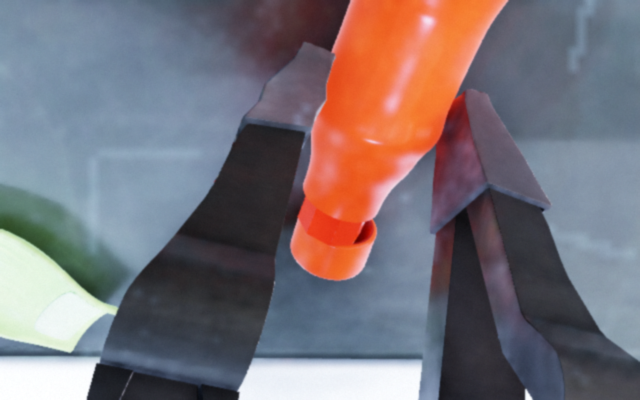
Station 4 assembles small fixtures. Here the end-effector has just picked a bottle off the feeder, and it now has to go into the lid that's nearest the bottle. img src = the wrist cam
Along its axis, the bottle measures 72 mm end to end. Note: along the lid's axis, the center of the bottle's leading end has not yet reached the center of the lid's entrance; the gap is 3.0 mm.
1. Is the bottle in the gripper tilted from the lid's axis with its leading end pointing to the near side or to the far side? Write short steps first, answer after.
Leading end at (328,225)
50 mm back along its center line: (406,43)
If it were straight, that would be at (391,41)
The difference has a component of 3.3 px to the far side
At about 1.92 px/mm, that's 3.3 / 1.92 = 1.7 mm
Its rear end leans asin(1.7 / 50) = 2° that way, so its leading end points to the near side
Answer: near side

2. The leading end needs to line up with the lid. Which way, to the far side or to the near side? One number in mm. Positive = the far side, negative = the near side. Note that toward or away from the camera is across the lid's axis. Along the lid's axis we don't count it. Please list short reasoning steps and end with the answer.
Leading end at (328,225), lid at (339,220)
Gap along the axis ≈ 3.0 mm
Pushed straight in, it lands at (325,234)
Its miss has a component of 17.9 px to the near side
Scale that way ≈ 2.43 px/mm
Offset = 17.9 / 2.43 = 7.4 mm
Answer: 7.4

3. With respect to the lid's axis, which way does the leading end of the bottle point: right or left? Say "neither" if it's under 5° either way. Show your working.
Leading end at (328,225)
50 mm back along its center line: (406,43)
If it were straight, that would be at (391,41)
The difference has a component of 14.5 px right
At about 4.86 px/mm, that's 14.5 / 4.86 = 3.0 mm
Its rear end leans asin(3.0 / 50) = 3° that way, so its leading end points left
Answer: neither

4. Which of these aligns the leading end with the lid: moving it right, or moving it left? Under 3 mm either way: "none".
none

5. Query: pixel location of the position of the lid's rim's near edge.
(332,240)

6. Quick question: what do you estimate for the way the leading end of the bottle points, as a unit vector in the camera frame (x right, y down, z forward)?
[-0.31, 0.77, 0.55]

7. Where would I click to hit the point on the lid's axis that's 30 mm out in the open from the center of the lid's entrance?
(373,121)

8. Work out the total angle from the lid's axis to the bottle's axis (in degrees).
4°
